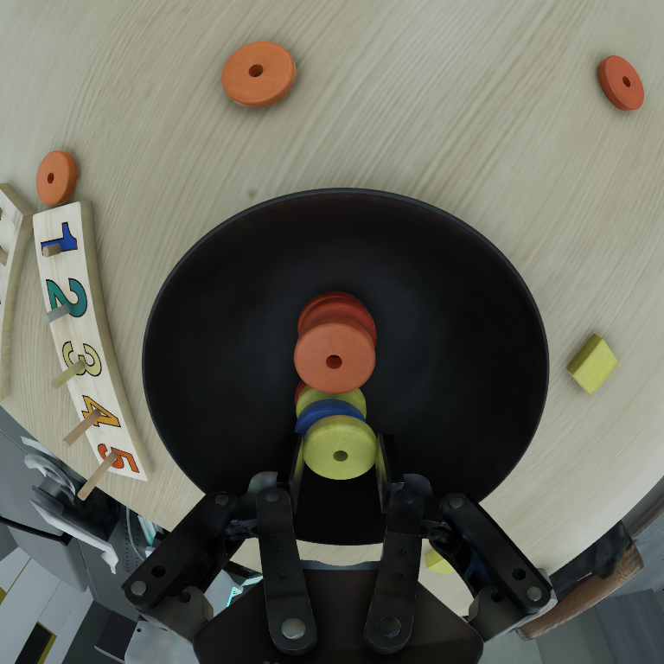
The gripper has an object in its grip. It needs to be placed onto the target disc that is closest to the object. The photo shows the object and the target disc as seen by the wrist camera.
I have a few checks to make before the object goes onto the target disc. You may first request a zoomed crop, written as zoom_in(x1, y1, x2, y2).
zoom_in(220, 340, 380, 500)
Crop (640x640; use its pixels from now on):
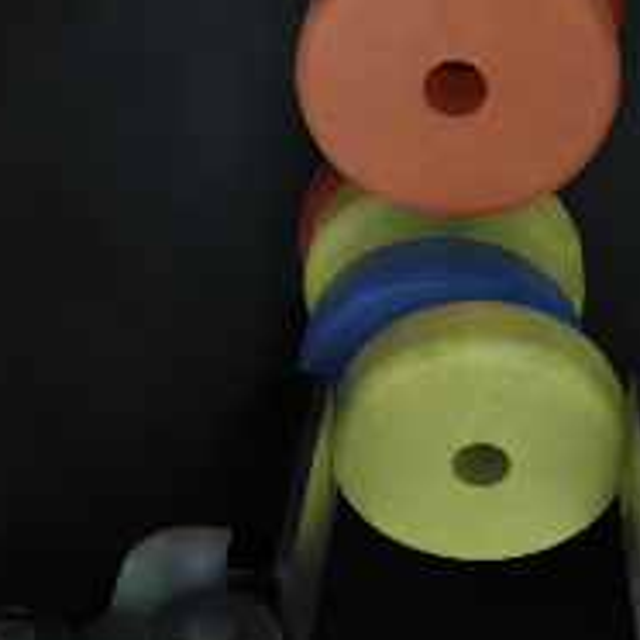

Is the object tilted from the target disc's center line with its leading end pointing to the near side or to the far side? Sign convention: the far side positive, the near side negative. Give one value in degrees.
0.8

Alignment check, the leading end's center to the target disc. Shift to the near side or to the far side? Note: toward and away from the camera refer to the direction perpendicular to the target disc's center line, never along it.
near side
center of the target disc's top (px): x=440, y=394
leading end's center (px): x=480, y=411
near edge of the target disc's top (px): x=448, y=276
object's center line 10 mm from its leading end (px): x=479, y=462
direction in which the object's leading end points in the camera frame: [0.03, -0.35, 0.94]
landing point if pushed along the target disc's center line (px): x=480, y=404
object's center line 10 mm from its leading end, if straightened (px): x=476, y=463
